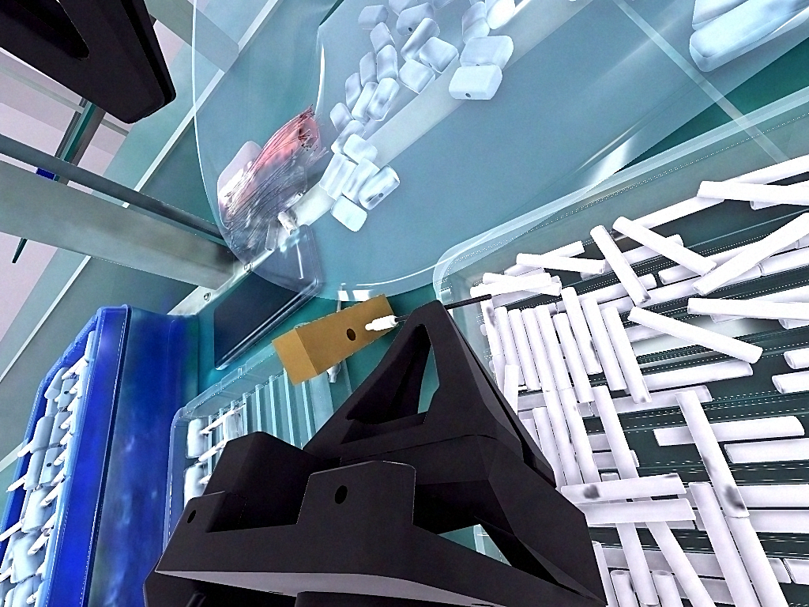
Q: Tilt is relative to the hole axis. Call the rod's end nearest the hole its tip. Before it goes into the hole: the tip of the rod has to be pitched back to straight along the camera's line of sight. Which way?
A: Toward the lens
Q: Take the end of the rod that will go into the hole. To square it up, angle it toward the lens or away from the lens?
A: Toward the lens
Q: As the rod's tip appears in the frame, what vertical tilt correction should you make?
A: Tip tilted down
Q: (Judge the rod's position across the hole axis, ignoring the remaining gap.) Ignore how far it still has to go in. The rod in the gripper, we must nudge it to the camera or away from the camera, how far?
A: To the camera, 5.9 mm.
